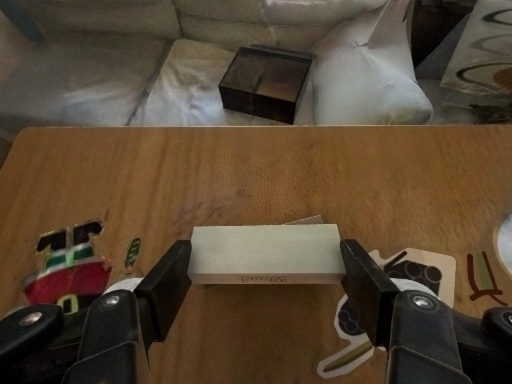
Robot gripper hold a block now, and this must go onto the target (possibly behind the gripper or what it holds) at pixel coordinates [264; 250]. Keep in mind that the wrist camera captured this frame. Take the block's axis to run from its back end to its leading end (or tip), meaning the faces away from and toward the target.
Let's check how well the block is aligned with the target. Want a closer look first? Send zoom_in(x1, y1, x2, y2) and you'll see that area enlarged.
zoom_in(140, 114, 410, 384)
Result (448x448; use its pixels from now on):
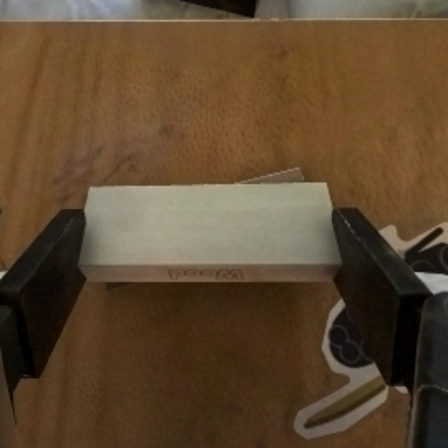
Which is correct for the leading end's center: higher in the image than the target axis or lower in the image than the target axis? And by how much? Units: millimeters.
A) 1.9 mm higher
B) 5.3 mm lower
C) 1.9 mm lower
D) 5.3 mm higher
B
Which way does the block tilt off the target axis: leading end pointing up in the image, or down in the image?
down
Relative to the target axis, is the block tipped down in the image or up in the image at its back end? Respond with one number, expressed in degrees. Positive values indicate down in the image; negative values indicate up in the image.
-19.8
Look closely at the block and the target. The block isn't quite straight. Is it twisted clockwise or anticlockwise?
clockwise
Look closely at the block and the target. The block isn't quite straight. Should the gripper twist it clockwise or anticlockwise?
anticlockwise
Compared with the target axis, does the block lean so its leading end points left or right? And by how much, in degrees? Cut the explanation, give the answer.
1.0° right
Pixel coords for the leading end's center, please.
(207, 241)
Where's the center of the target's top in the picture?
(206, 226)
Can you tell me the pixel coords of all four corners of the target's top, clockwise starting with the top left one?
(94, 217), (300, 166), (325, 235), (105, 292)
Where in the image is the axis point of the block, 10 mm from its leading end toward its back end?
(206, 228)
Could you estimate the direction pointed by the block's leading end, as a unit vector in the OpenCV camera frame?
[0.06, 0.64, 0.77]
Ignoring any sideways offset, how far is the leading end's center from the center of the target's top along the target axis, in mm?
Unclear when looking along the axis: about 0 to 9 mm. A look from the side would help.
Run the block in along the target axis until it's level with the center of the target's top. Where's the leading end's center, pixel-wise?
(207, 242)
